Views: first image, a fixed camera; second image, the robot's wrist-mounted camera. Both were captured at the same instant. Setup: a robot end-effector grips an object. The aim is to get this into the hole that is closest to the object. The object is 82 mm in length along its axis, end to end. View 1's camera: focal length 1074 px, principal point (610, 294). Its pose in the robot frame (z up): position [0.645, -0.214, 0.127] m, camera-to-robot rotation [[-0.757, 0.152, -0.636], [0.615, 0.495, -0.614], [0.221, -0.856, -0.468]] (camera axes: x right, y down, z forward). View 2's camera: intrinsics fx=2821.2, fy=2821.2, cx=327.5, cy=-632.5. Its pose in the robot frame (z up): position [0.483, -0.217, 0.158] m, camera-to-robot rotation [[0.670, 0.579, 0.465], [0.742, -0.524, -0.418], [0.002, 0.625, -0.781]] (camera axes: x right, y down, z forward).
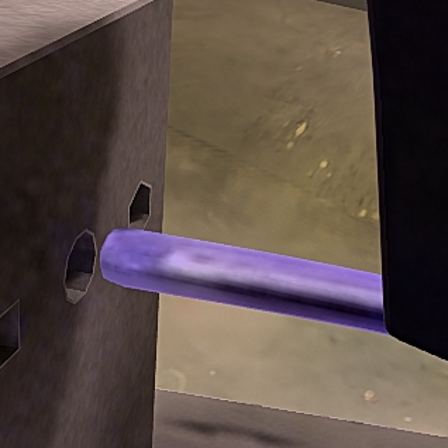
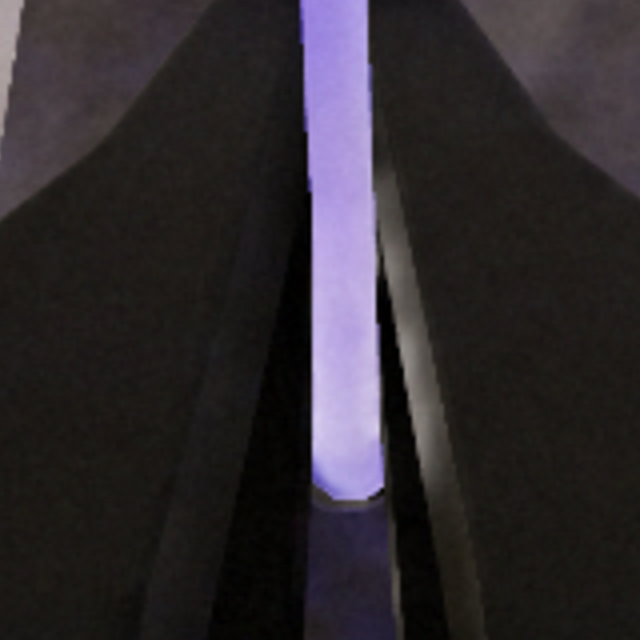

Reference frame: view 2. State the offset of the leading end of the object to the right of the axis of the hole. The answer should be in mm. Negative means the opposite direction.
0.2
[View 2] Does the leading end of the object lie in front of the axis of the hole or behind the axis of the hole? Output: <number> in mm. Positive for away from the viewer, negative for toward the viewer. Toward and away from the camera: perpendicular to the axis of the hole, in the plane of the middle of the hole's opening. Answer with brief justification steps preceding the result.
View 2: leading end at (351, 463), hole at (347, 449)
View 1: leading end at (104, 253), hole at (80, 266)
Let g be the gap along the axis, d the offset away from view 2's camera, and s the offset to the right in view 2
s ≈ 0.2 mm
In view 2 it looks -0.8 mm out along the axis: 0.51 g + 0.86 d = -0.8
In view 1 it looks 2.1 mm out along the axis: 0.94 g + 0.2 d - 0.28 s = 2.1
Solving: g = 2.9 mm, d = -2.6 mm
=> -2.6
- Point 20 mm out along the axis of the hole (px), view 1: (252, 300)
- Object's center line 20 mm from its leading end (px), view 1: (277, 288)
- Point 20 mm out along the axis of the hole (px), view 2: (335, 273)
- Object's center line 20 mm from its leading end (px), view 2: (342, 283)
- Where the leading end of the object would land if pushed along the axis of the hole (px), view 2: (353, 487)
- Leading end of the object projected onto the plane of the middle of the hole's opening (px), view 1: (79, 248)
